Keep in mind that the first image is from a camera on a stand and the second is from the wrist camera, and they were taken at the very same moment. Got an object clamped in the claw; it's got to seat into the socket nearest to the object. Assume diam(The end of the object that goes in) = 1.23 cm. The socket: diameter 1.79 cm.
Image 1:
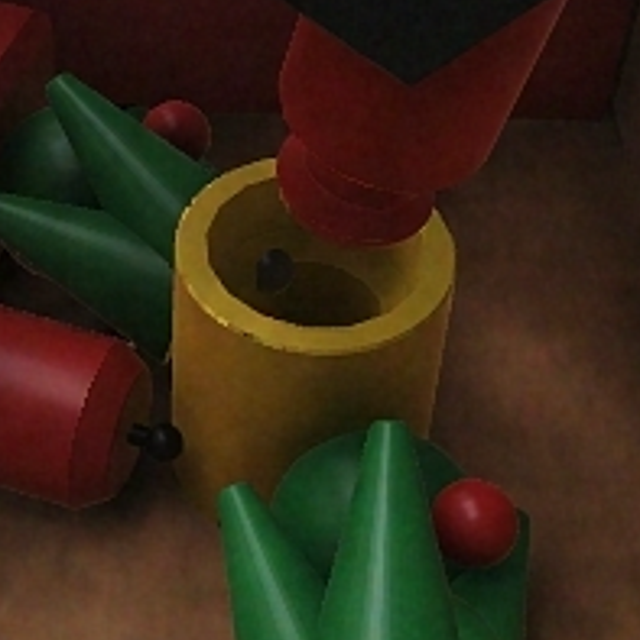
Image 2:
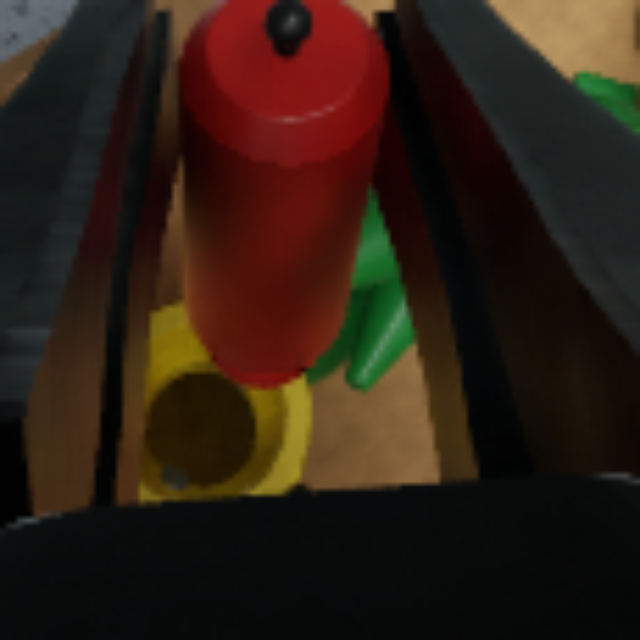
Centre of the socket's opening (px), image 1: (315, 246)
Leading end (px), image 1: (349, 195)
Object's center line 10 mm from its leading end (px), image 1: (385, 108)
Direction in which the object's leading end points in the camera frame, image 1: [-0.17, 0.67, 0.73]
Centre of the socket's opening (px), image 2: (201, 412)
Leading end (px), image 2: (261, 334)
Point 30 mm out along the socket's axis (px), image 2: (204, 367)
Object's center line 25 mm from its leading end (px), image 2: (271, 221)
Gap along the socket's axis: 0.0137 m
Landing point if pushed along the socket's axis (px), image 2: (255, 357)
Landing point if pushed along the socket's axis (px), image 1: (335, 317)
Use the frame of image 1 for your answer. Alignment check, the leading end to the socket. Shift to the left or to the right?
Left
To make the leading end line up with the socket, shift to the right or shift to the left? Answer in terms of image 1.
Left
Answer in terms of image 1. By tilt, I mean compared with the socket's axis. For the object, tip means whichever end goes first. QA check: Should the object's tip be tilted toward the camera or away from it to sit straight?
The tip should be tilted 5° toward the camera.
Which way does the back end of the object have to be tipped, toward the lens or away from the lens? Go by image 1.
Away from the lens
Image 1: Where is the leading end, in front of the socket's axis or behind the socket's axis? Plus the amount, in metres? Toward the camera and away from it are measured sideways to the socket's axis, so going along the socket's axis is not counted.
0.0080 m in front
